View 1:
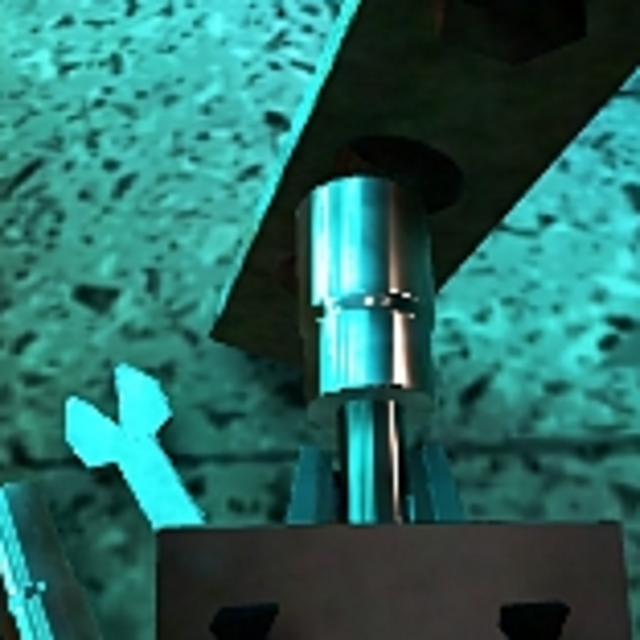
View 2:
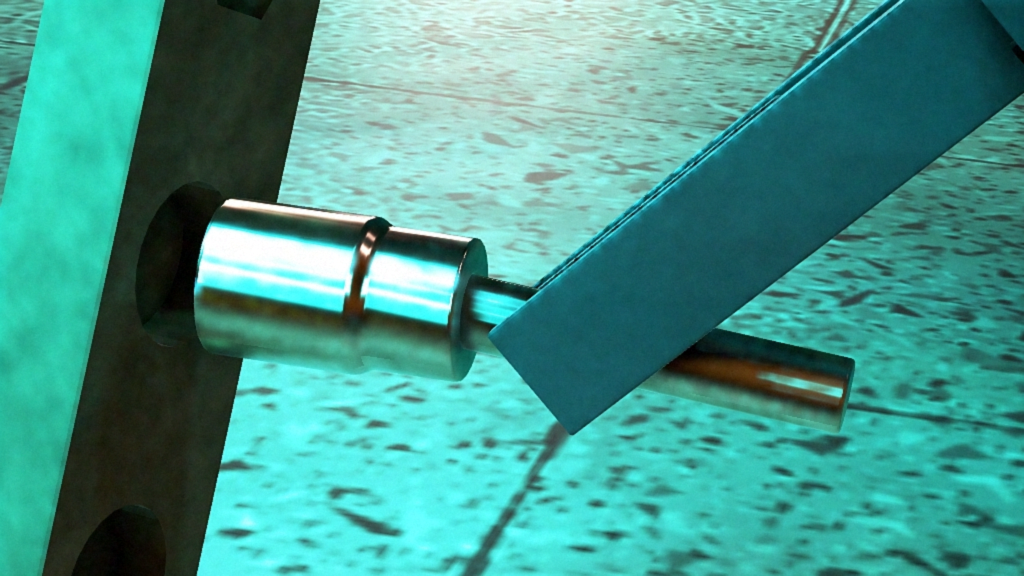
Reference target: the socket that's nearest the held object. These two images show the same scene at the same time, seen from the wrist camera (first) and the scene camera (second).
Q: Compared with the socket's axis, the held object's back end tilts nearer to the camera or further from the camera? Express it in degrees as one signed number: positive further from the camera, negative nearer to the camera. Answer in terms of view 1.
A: -2

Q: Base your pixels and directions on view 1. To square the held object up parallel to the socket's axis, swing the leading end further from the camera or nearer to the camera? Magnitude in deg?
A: 2° nearer

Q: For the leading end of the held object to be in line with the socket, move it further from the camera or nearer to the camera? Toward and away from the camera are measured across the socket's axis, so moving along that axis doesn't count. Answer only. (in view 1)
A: Further

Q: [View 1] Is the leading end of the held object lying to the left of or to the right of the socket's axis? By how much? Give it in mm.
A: 5.6 mm left

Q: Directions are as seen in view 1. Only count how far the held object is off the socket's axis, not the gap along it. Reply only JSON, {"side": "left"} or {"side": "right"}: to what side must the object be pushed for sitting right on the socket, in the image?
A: {"side": "right"}

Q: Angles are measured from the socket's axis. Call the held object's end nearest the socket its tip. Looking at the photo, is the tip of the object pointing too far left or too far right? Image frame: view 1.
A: It's pointing too far left.

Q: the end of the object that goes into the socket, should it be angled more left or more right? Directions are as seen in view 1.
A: right
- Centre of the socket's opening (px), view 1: (396, 177)
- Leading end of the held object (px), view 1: (361, 211)
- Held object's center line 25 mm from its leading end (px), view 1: (367, 324)
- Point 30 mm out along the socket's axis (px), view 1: (369, 304)
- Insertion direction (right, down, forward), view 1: [0.23, -0.81, 0.54]
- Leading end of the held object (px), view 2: (221, 274)
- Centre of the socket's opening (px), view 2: (185, 264)
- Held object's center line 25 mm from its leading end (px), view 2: (367, 295)
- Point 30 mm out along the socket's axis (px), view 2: (338, 300)
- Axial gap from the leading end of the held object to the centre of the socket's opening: 10.8 mm
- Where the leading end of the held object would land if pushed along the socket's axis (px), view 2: (166, 261)
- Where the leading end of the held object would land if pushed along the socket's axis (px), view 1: (371, 168)

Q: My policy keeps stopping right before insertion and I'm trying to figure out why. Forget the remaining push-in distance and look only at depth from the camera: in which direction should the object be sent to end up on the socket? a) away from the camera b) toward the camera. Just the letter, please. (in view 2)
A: a

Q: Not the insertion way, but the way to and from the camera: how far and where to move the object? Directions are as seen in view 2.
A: 5.7 mm farther from the camera

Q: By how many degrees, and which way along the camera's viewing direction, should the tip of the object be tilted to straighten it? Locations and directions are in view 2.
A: 13° away from the camera

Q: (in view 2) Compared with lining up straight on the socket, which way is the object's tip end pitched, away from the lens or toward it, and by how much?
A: Toward the lens, 13°

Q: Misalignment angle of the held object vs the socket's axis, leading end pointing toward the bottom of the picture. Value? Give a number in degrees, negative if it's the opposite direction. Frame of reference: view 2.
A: 5

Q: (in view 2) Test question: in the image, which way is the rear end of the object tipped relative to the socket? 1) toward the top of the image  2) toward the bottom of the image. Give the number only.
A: 1
